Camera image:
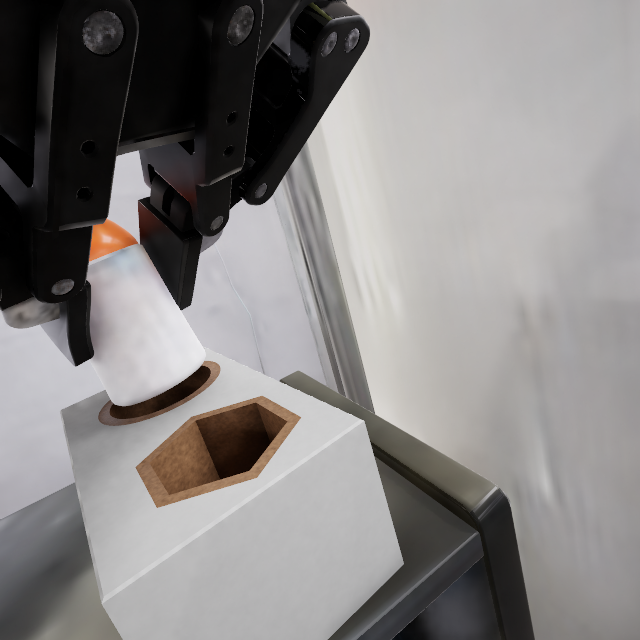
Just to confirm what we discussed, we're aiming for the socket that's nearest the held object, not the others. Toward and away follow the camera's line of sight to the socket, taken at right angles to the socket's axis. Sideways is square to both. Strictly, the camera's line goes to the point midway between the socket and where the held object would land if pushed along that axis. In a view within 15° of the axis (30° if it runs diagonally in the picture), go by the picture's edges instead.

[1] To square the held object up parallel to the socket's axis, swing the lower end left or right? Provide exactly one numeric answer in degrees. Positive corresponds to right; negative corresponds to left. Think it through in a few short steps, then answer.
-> Lower end at [163, 379]
30 mm back along its center line: [120, 305]
If it were straight, that would be at [129, 302]
The difference has a component of 9.7 px left
At about 3.19 px/mm, that's 9.7 / 3.19 = 3.0 mm
Its top leans asin(3.0 / 30) = 6° that way, so its lower end points right
Answer: -6

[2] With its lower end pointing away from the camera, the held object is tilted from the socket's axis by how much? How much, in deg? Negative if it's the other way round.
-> -4
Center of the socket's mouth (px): [161, 389]
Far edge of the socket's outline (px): [155, 375]
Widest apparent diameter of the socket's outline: 110 px
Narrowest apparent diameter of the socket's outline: 33 px
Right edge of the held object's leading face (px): [206, 356]
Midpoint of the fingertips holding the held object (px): [121, 315]
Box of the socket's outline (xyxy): [109, 365, 210, 418]
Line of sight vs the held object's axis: 76°
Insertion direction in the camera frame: [0.27, 0.91, 0.30]
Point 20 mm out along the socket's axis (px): [139, 339]
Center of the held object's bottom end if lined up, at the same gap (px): [158, 382]
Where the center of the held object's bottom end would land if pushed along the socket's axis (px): [166, 387]
